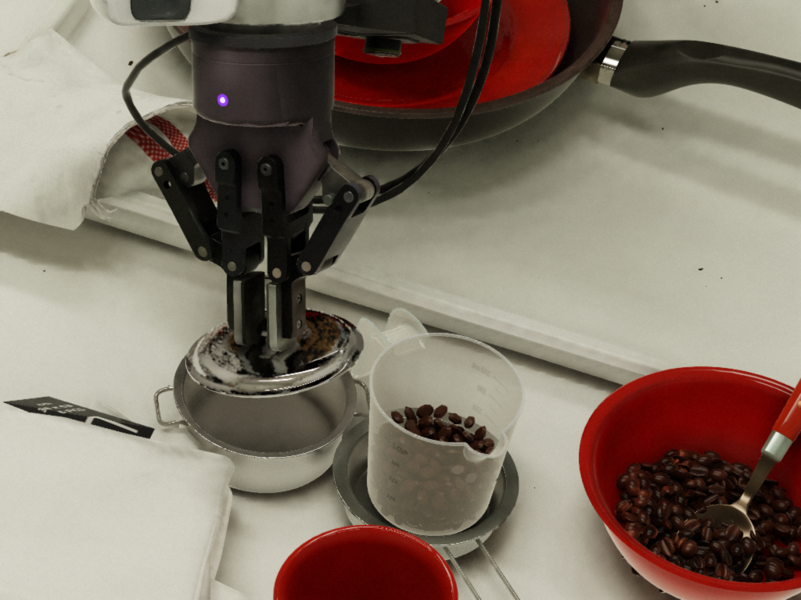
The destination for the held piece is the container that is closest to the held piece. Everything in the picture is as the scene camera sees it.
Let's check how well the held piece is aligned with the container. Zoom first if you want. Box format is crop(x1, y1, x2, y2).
crop(110, 170, 460, 520)
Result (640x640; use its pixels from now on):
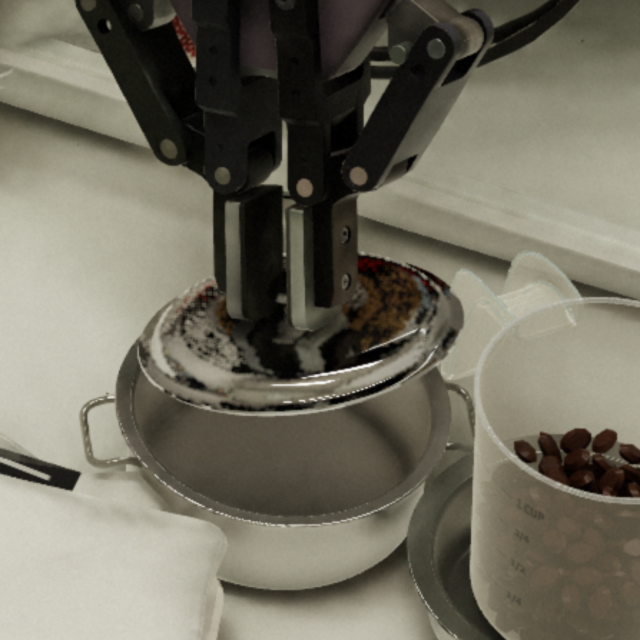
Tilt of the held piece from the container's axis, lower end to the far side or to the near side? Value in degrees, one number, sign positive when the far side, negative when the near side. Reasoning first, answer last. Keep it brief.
Lower end at [301, 335]
10 mm back along its center line: [297, 305]
If it were straight, that would be at [304, 311]
The difference has a component of 6.2 px to the far side
At about 2.36 px/mm, that's 6.2 / 2.36 = 2.6 mm
Its rear end leans asin(2.6 / 10) = 15° that way, so its lower end points to the near side
Answer: -15
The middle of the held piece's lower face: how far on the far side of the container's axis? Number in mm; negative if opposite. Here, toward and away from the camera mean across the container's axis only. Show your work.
Lower end at [301, 335], container at [283, 403]
Gap along the axis ≈ 20.8 mm
Pushed straight on, it lands at [295, 384]
Its miss has a component of 20.7 px to the far side
Scale that way ≈ 2.37 px/mm
Offset = 20.7 / 2.37 = 8.7 mm
Answer: +8.7
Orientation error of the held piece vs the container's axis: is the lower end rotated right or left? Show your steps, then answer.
Lower end at [301, 335]
10 mm back along its center line: [297, 305]
If it were straight, that would be at [304, 311]
The difference has a component of 7.7 px left
At about 3.39 px/mm, that's 7.7 / 3.39 = 2.3 mm
Its rear end leans asin(2.3 / 10) = 13° that way, so its lower end points right
Answer: right
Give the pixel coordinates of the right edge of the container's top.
[452, 424]
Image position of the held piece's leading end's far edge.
[320, 258]
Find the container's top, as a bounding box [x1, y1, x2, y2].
[114, 287, 451, 526]
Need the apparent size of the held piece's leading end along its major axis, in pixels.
327 px
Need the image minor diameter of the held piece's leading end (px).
153 px
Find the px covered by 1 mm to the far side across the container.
2.4
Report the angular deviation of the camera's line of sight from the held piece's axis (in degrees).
62°
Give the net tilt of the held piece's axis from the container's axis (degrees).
20°
